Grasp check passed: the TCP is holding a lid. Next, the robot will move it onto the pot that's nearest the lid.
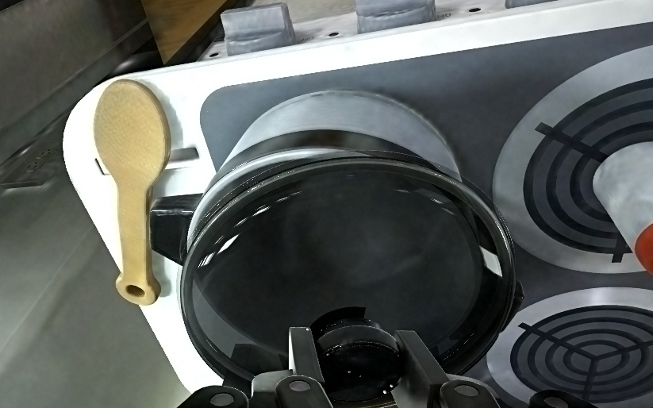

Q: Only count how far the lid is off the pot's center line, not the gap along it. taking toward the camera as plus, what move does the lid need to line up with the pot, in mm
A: -18.2 mm
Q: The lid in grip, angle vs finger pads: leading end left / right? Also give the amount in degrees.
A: left, 0.4 degrees
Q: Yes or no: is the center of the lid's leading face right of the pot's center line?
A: yes
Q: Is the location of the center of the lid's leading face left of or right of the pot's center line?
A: right
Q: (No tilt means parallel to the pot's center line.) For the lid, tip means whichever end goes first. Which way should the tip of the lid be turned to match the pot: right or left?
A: Right
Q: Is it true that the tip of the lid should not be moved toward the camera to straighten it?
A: No
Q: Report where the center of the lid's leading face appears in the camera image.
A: (342, 293)
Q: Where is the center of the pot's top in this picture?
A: (325, 278)
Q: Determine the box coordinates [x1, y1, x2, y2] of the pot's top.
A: [186, 151, 483, 368]
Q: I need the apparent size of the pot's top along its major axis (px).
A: 299 px
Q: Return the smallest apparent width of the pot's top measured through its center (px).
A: 213 px
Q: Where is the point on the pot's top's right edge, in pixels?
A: (477, 303)
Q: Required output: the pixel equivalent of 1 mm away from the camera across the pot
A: 1.7
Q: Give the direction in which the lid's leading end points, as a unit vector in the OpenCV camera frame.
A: [-0.01, -0.60, 0.80]
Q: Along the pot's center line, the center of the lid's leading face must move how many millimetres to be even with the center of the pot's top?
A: 24.6 mm
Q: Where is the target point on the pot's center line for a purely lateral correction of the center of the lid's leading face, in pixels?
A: (317, 322)
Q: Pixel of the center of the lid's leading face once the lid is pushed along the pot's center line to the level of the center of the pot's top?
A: (347, 249)
